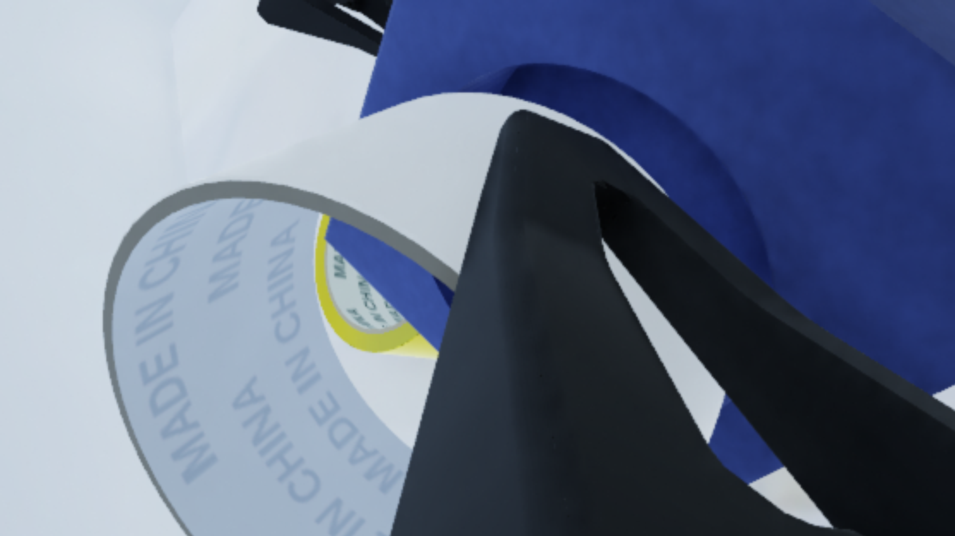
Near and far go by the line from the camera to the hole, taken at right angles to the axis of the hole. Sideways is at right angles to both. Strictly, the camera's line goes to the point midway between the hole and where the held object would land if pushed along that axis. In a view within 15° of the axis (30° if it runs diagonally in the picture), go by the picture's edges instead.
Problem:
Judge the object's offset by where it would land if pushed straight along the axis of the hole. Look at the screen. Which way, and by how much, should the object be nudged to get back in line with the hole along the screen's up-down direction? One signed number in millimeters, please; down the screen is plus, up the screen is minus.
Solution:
+1.0 mm

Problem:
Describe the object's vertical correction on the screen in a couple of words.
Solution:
Move it down

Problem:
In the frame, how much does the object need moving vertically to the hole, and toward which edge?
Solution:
1.0 mm, toward the bottom edge

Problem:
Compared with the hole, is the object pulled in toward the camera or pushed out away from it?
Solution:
Pulled in

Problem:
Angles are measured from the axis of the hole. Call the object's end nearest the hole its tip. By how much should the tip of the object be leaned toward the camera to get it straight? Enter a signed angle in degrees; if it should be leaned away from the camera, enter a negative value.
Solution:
14°
